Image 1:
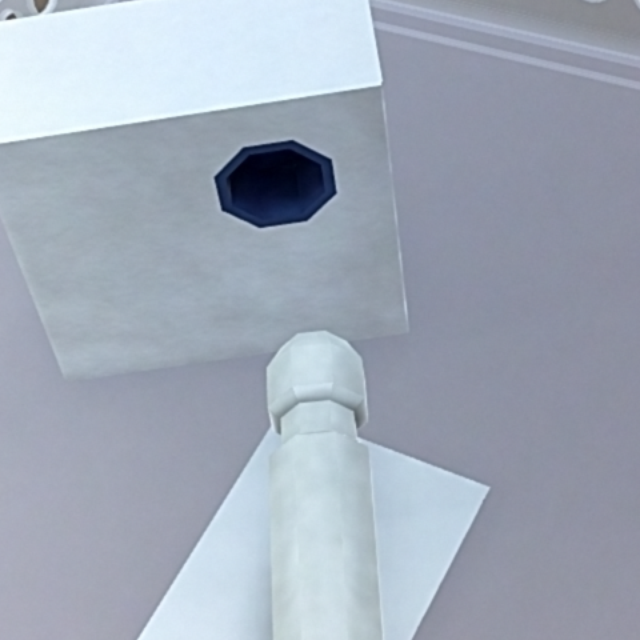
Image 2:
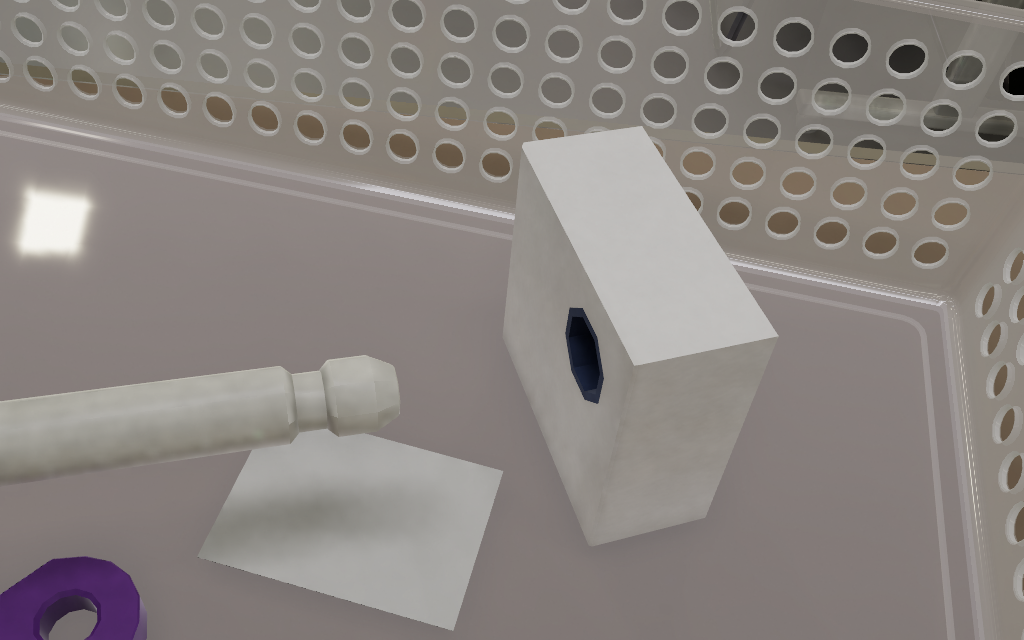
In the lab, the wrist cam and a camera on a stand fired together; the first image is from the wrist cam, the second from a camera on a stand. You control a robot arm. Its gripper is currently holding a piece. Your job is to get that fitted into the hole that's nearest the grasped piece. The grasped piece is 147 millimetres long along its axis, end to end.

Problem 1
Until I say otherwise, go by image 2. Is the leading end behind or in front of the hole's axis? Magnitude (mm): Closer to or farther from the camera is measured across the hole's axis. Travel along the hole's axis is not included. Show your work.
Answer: Image 2: leading end at (395, 389), hole at (583, 355)
Image 1: leading end at (315, 351), hole at (276, 185)
Let g be the gap along the axis, d the offset away from image 2's camera, and s the offset downward in image 2
s ≈ -0.5 mm
In image 2 it looks 31.1 mm out along the axis: 0.95 g + 0.32 d = 31.1
In image 1 it looks 2.7 mm across the axis (right is positive): -0.57 d + 0.82 s = 2.7
Solving: g = 34.6 mm, d = -5.5 mm
Answer: in front, 5.5 mm

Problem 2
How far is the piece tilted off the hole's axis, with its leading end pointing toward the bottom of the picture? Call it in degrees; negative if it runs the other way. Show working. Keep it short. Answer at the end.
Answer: Leading end at (395, 389)
50 mm back along its center line: (66, 434)
If it were straight, that would be at (69, 454)
The difference has a component of 20.5 px toward the top of the picture
At about 6.66 px/mm, that's 20.5 / 6.66 = 3.1 mm
Its rear end leans asin(3.1 / 50) = 4° that way, so its leading end points toward the bottom of the picture
Answer: 4
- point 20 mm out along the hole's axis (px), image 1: (287, 290)
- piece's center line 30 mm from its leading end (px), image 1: (324, 549)
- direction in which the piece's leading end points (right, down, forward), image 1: [-0.02, -0.77, 0.64]
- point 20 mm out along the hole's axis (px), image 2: (475, 376)
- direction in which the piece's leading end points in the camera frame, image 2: [0.96, -0.12, 0.25]
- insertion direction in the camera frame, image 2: [0.95, -0.18, 0.26]
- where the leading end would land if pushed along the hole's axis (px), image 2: (593, 349)
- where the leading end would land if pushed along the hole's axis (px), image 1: (292, 159)

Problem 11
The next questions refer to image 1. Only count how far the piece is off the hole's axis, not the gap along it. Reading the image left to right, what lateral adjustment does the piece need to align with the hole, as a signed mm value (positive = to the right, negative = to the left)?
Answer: -2.8 mm
